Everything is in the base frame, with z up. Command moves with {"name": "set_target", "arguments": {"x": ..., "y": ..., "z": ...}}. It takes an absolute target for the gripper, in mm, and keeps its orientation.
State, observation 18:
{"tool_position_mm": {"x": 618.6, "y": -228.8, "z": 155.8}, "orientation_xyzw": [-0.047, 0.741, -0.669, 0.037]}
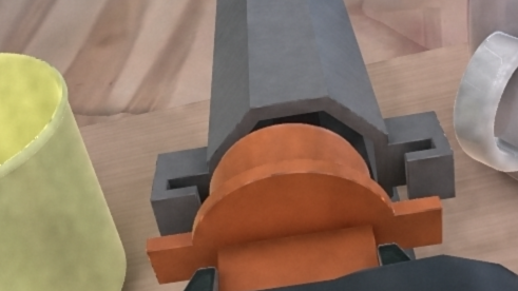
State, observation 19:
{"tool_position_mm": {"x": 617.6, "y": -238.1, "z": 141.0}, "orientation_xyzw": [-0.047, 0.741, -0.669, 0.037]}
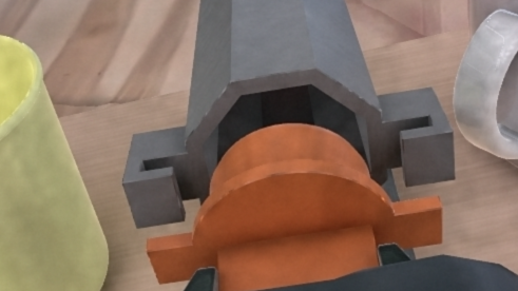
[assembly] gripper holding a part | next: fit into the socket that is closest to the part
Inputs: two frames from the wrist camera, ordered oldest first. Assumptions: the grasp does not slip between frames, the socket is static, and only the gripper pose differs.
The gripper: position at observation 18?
{"x": 618.6, "y": -228.8, "z": 155.8}
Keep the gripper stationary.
{"name": "set_target", "arguments": {"x": 617.6, "y": -238.1, "z": 141.0}}
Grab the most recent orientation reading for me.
[-0.047, 0.741, -0.669, 0.037]
